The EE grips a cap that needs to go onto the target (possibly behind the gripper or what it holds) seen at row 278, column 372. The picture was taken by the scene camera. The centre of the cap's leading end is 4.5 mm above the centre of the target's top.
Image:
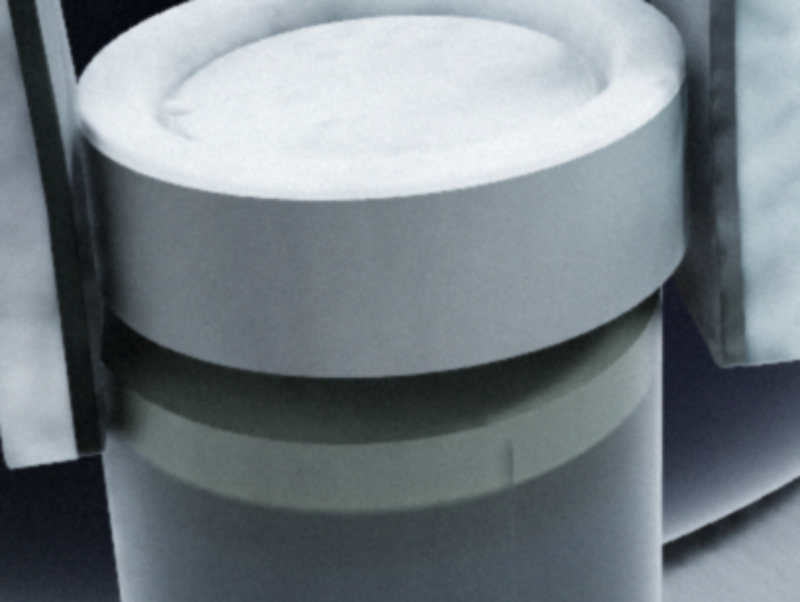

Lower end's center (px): (393, 237)
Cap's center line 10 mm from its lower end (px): (381, 102)
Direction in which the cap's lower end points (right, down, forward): [0.06, 0.90, 0.44]
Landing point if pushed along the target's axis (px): (397, 293)

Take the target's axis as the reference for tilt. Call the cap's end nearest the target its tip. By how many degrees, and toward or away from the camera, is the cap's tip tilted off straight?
5 degrees, toward the camera.

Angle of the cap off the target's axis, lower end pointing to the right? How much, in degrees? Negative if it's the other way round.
+1

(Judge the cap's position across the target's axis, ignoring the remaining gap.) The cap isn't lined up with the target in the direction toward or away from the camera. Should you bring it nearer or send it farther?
Farther
